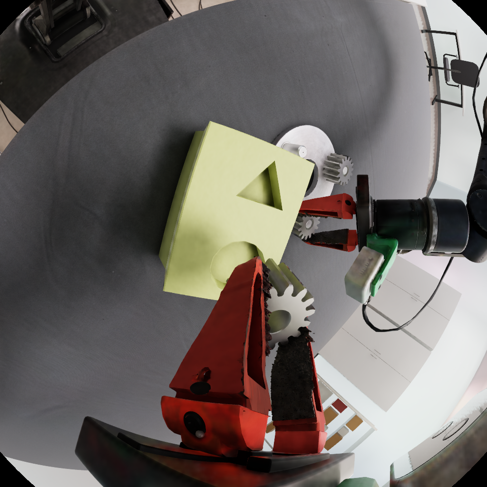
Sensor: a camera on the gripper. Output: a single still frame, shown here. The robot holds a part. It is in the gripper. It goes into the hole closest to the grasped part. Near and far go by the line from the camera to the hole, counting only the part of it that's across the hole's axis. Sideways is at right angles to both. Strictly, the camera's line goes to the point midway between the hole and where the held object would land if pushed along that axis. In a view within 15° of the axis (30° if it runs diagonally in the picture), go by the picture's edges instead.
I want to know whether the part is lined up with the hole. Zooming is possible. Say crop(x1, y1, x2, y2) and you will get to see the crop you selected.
crop(160, 170, 330, 340)
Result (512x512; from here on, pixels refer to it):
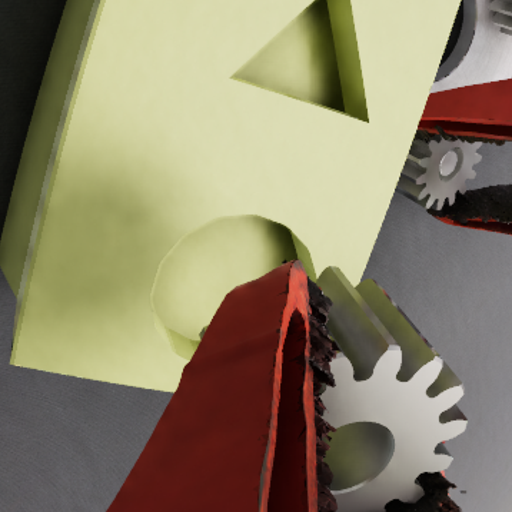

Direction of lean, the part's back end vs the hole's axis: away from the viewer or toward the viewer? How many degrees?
3.8° away

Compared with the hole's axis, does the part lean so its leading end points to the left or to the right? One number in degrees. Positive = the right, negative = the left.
+3.3

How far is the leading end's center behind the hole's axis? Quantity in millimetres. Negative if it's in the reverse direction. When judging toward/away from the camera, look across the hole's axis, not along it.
-7.1

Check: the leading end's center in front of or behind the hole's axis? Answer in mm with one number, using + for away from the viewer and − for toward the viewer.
-7.1

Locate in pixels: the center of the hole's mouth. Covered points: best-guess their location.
(236, 296)

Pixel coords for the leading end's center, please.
(299, 366)

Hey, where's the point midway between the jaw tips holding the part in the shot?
(333, 390)

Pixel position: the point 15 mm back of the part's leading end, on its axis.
(326, 418)

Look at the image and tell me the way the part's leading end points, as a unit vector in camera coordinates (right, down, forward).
[-0.25, -0.40, 0.88]

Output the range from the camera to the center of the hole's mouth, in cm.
16.7 cm

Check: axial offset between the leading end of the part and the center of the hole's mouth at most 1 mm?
no

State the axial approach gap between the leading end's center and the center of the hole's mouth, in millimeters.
48.3

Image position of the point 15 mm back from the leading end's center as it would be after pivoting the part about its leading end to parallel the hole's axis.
(329, 412)

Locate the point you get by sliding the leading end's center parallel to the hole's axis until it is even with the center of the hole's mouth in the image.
(235, 267)
